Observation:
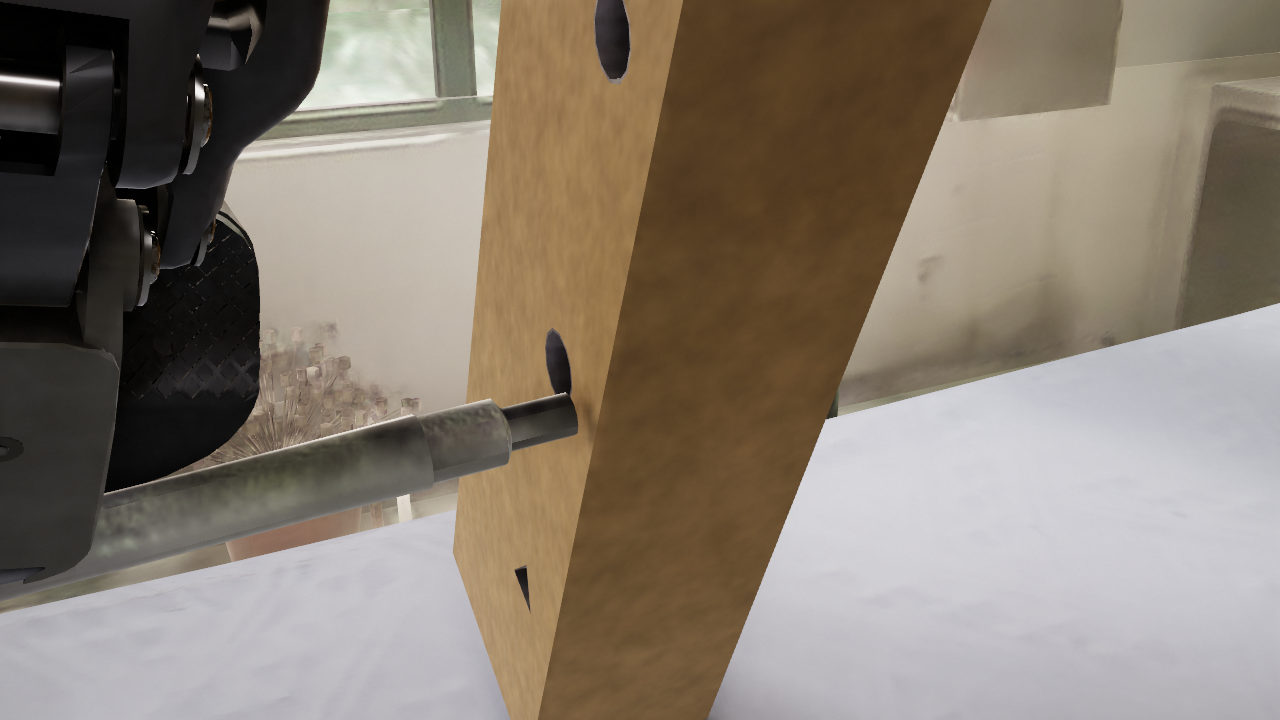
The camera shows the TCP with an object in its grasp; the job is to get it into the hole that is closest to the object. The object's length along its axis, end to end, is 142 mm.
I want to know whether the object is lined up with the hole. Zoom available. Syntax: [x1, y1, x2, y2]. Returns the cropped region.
[370, 220, 750, 600]
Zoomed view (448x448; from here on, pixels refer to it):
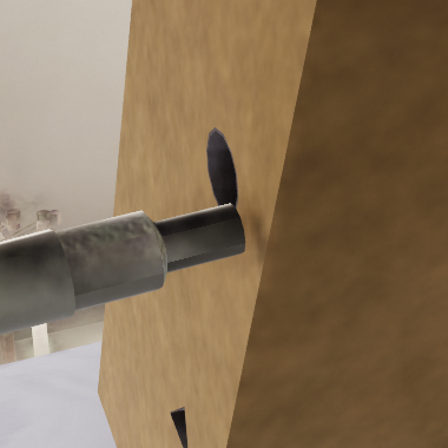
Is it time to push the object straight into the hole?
No. Swing the object's tail end 3° up in the image, pivoting on its leading end. Move the object 6.7 mm up in the image and 7.4 mm farther from the camera. Then slide it straight in.
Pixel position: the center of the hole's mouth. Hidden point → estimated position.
(222, 173)
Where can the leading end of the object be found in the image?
(236, 228)
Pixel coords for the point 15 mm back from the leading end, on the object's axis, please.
(110, 259)
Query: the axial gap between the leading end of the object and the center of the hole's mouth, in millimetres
1.9
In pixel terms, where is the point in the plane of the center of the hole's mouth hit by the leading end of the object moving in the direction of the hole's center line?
(251, 225)
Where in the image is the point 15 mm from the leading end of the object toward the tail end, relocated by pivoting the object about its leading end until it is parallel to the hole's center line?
(109, 253)
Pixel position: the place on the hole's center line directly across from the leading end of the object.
(207, 176)
